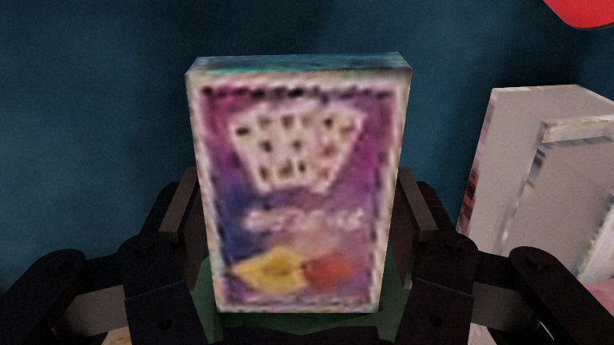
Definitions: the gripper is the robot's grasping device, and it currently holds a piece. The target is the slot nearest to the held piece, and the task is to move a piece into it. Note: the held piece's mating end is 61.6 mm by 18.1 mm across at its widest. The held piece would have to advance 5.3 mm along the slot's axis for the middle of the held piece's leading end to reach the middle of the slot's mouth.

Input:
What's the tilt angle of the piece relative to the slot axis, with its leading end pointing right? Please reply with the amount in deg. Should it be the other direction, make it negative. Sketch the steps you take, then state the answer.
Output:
Leading end at (298,296)
50 mm back along its center line: (298,191)
If it were straight, that would be at (280,197)
The difference has a component of 19.1 px right
At about 2.98 px/mm, that's 19.1 / 2.98 = 6.4 mm
Its tail end leans asin(6.4 / 50) = 7° that way, so its leading end points left
=> -7

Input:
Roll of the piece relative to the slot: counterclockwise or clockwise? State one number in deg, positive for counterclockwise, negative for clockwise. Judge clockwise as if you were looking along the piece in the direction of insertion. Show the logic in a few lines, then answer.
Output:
Across its leading end, its midline runs from (221,297) to (374,296)
Matched to the slot, that would run from (220,308) to (371,286)
So it's rolled about 10° clockwise
=> -10

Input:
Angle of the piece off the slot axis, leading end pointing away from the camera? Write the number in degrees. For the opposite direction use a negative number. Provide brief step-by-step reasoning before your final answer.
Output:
Leading end at (298,296)
50 mm back along its center line: (298,191)
If it were straight, that would be at (280,197)
The difference has a component of 4.5 px farther from the camera
At about 1.77 px/mm, that's 4.5 / 1.77 = 2.5 mm
Its tail end leans asin(2.5 / 50) = 3° that way, so its leading end points closer to the camera
=> -3

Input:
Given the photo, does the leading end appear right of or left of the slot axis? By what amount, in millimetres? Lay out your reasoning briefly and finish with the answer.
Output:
Leading end at (298,296), slot at (295,306)
Gap along the axis ≈ 5.3 mm
Pushed straight in, it lands at (300,305)
Its miss has a component of 4.4 px right
Scale that way ≈ 2.47 px/mm
Offset = 4.4 / 2.47 = 1.8 mm
=> 1.8 mm right
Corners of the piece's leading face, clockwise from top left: (225,281), (371,279), (378,313), (218,316)
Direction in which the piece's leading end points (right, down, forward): [-0.01, 0.87, 0.50]
